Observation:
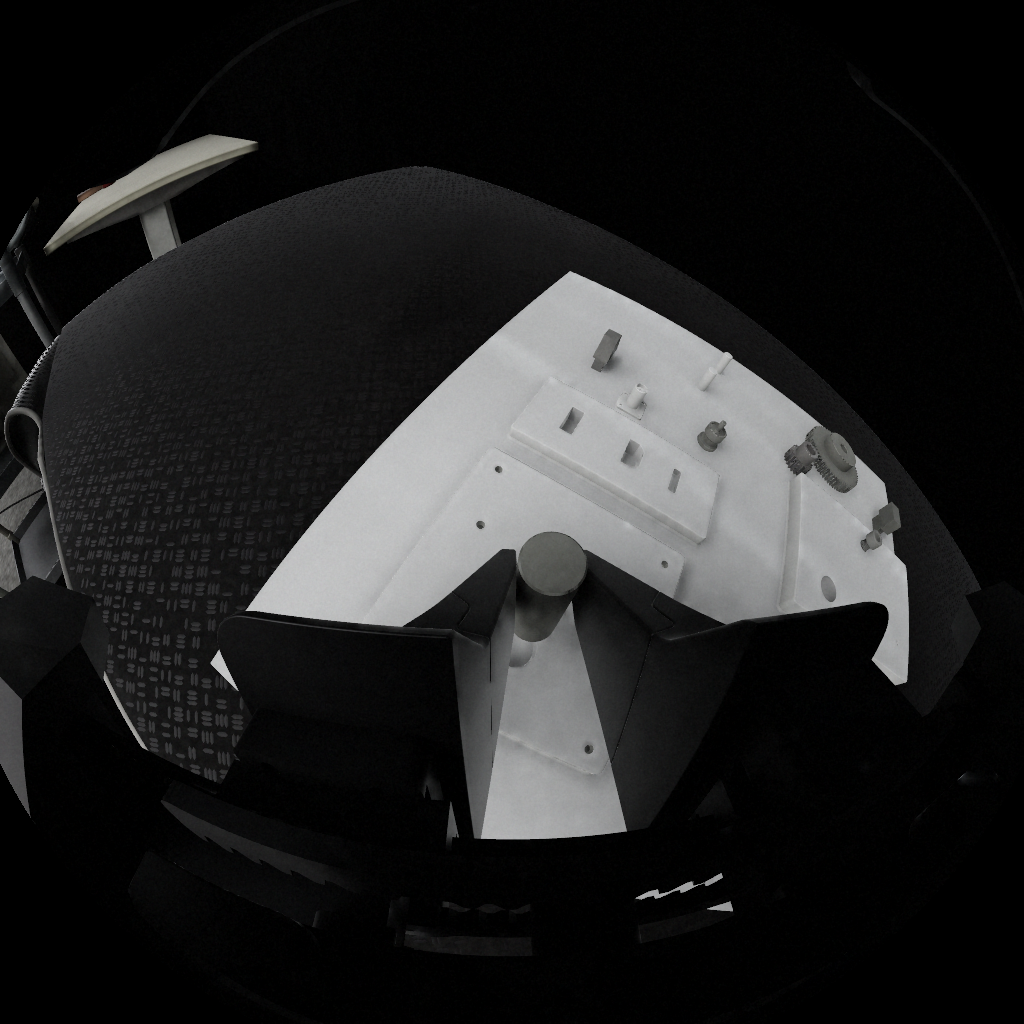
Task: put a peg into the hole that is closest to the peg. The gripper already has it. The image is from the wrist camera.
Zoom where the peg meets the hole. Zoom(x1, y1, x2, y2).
zoom(480, 520, 650, 690)
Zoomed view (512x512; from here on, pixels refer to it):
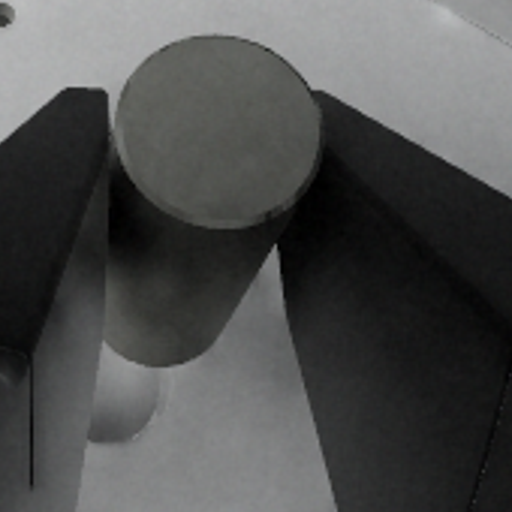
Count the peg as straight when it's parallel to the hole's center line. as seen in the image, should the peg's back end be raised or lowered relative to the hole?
it should be lowered.
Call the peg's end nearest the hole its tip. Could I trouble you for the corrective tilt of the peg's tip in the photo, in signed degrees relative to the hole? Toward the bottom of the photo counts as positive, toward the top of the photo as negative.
-3°
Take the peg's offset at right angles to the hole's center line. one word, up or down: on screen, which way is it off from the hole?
up
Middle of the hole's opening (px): (106, 377)
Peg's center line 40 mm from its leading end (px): (205, 171)
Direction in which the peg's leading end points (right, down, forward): [-0.05, 0.51, 0.86]
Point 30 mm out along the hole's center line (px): (159, 336)
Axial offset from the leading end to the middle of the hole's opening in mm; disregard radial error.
Can't tell exactly when looking along the axis: about 17 to 34 mm. A side view would help.
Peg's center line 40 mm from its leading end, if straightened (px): (267, 197)
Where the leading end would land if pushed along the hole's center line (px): (122, 333)
